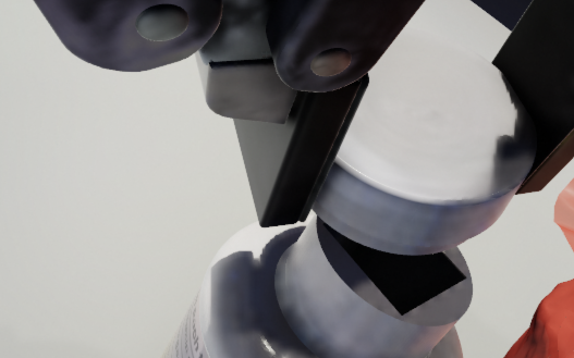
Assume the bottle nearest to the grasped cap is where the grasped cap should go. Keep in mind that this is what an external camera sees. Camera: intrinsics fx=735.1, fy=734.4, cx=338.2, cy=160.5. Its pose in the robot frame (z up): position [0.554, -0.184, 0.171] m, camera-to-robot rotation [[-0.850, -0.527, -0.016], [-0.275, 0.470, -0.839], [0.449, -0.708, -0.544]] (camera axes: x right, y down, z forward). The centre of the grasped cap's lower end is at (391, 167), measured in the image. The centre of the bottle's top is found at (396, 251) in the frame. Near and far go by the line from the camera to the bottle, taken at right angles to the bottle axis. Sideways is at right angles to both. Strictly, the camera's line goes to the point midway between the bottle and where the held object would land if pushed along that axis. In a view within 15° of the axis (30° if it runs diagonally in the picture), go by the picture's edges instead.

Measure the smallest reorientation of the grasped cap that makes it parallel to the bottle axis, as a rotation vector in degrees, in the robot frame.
[14, -9, 0]
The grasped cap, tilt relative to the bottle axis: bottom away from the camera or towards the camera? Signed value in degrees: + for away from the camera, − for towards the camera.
15
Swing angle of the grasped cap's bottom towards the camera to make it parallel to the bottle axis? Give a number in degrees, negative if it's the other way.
15
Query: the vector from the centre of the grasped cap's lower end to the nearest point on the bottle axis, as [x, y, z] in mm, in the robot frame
[-9.0, 3.3, 0.0]
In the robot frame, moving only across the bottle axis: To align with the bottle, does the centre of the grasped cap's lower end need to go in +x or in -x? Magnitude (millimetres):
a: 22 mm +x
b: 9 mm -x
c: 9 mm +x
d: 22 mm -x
b
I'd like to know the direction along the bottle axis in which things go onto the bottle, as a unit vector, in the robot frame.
[0.00, 0.00, -1.00]
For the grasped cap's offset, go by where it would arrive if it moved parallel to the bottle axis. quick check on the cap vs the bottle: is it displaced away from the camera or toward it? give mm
away from the camera, 2 mm
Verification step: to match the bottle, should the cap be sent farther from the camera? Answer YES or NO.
NO
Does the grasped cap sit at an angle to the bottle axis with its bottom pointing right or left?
right
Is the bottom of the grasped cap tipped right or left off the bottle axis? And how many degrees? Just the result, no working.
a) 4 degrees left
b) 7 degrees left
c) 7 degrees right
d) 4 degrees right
c
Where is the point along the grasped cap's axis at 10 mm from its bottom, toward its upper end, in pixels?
(408, 127)
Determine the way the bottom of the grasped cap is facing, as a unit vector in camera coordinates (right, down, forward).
[-0.22, 0.65, 0.73]
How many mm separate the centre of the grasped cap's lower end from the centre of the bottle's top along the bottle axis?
12 mm
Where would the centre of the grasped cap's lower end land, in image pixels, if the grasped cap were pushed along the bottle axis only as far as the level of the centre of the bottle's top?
(358, 215)
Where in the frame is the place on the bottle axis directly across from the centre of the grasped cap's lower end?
(432, 204)
